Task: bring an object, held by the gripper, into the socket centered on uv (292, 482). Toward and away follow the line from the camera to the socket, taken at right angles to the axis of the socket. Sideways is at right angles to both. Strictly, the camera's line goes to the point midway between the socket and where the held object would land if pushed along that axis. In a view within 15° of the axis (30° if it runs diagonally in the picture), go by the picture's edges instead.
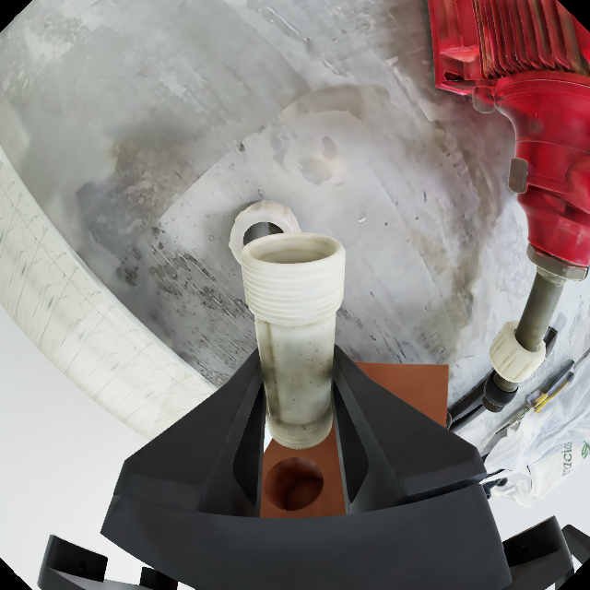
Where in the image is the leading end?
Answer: [299, 423]

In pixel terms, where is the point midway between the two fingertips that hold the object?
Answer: [297, 356]

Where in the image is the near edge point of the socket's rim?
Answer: [308, 505]

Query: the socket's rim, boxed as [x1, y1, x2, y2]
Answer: [263, 456, 323, 510]

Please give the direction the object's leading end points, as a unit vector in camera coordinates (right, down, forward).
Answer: [0.03, 0.87, 0.49]

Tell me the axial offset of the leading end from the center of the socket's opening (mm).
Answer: 33.4 mm

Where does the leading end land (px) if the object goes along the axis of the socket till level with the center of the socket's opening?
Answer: [316, 453]

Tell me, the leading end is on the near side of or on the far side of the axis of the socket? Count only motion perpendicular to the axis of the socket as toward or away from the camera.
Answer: far side

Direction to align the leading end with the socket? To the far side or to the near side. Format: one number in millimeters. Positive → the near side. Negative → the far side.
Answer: 8.0

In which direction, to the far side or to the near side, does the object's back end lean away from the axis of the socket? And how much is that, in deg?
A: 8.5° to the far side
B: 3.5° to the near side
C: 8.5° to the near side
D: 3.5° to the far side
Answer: C

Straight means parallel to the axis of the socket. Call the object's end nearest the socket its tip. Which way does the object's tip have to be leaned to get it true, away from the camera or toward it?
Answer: Toward

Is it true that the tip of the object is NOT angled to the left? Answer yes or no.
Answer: no

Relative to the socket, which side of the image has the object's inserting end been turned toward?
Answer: Left
